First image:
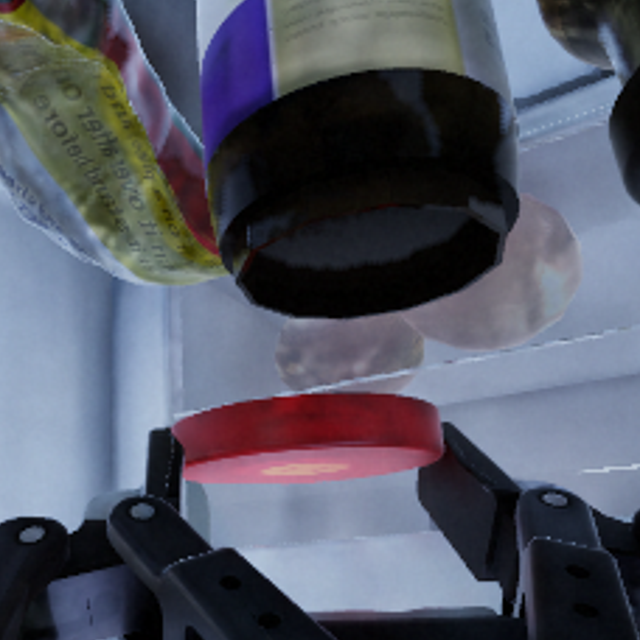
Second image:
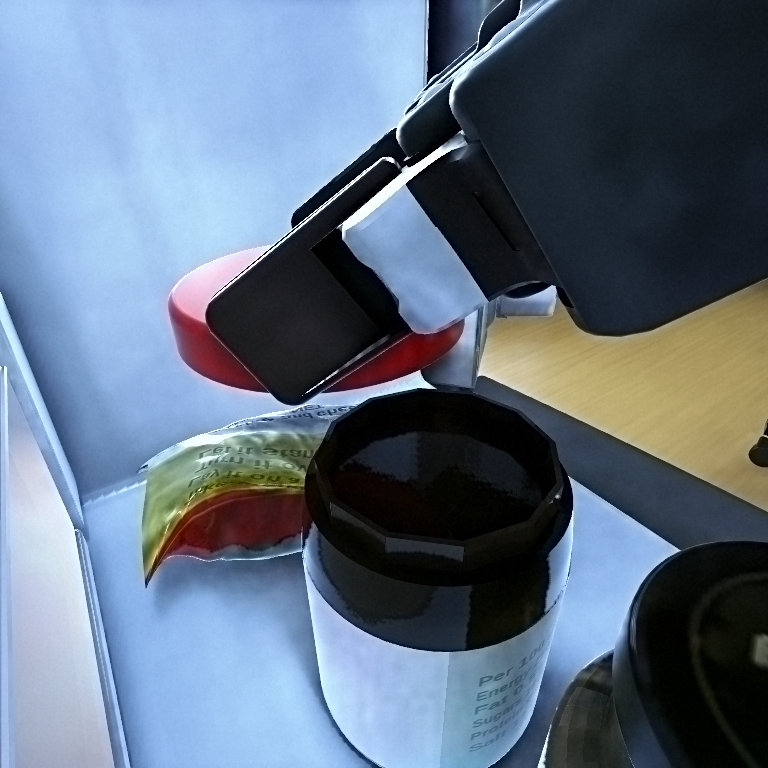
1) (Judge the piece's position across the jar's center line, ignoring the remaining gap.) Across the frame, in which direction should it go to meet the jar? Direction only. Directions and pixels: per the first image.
right
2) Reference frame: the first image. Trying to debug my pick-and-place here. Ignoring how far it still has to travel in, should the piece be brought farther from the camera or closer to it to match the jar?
Closer
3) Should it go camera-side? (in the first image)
Yes.
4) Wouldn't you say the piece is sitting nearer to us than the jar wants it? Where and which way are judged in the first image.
No
